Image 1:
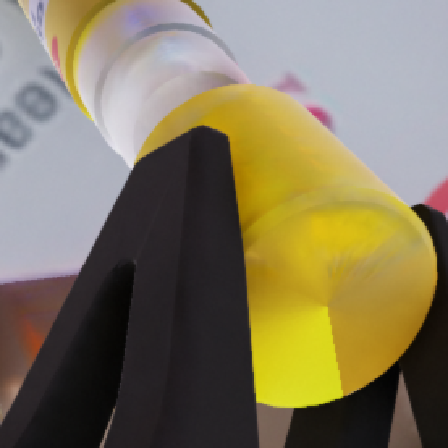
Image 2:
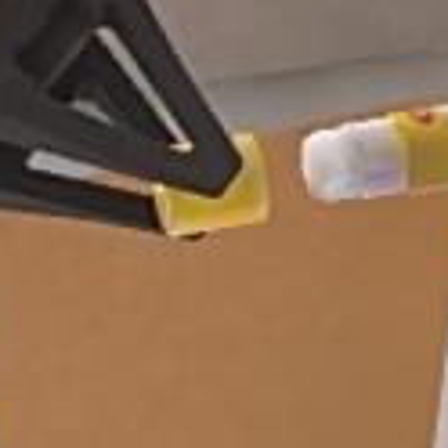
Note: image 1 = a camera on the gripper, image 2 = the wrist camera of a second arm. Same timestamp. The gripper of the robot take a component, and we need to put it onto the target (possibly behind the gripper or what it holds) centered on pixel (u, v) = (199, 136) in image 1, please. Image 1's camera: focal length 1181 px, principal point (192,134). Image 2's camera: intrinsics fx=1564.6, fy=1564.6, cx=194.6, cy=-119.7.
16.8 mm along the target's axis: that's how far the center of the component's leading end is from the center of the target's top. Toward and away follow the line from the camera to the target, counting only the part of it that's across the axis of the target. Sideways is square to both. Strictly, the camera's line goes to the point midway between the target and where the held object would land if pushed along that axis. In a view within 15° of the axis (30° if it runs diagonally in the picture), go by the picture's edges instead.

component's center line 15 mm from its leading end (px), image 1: (275,240)
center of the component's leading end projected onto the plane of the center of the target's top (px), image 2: (309,168)
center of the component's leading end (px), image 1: (230,182)
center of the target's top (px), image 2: (307,169)
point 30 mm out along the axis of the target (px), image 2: (211,184)
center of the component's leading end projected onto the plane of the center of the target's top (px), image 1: (189,128)

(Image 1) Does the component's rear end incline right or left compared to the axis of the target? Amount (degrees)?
1° right
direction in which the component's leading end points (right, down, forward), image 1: [-0.31, -0.39, 0.87]

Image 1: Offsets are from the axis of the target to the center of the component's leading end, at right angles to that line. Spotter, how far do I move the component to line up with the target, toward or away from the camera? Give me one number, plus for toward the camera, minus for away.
-2.1 mm

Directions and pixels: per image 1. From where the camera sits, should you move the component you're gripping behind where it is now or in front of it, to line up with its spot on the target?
Behind
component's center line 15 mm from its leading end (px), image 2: (207,185)
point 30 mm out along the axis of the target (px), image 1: (280,243)
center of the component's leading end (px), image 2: (255,177)
